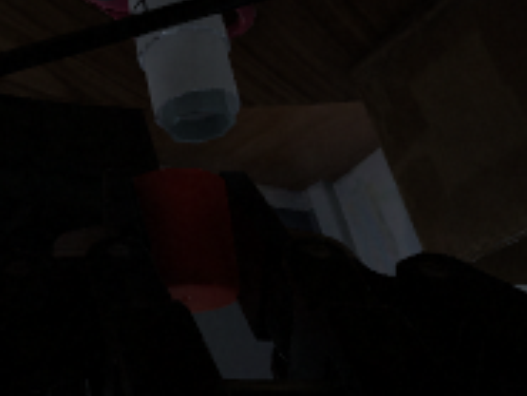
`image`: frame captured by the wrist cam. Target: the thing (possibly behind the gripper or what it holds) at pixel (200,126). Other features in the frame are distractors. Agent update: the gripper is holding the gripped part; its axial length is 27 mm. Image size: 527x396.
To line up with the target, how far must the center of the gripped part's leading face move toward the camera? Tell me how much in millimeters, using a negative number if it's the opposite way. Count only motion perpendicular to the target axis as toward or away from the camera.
-3.5
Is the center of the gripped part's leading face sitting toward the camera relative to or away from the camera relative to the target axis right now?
toward
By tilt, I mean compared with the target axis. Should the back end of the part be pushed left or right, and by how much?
Right, 4°
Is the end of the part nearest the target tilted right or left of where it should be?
right
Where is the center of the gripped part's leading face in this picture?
[173, 190]
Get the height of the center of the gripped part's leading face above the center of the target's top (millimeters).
18.2
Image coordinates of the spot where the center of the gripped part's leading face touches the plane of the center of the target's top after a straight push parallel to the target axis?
[161, 127]
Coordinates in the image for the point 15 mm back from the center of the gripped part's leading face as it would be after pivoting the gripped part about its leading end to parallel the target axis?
[184, 249]
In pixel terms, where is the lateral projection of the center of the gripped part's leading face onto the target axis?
[214, 189]
